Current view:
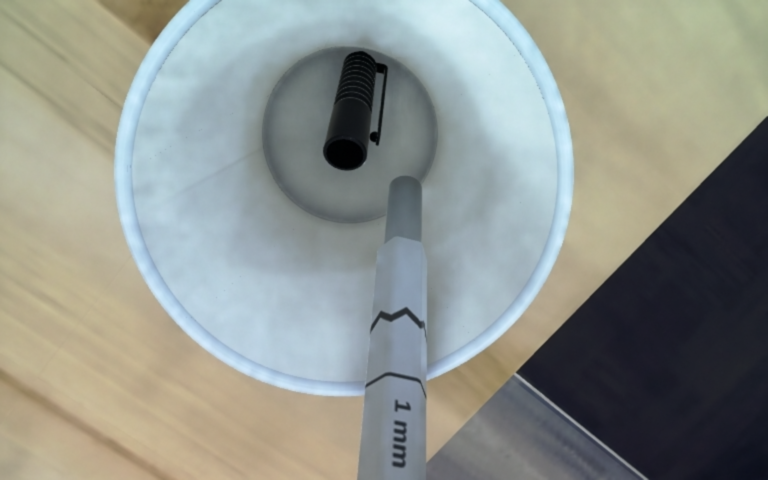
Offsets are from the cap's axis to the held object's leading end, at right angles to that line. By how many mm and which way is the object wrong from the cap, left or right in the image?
17.4 mm right
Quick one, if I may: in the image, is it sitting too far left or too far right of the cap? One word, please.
right
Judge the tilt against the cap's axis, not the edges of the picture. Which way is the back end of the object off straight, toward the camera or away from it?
Toward the camera, by 8.3°.
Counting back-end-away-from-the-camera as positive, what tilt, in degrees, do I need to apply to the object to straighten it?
8.3 degrees
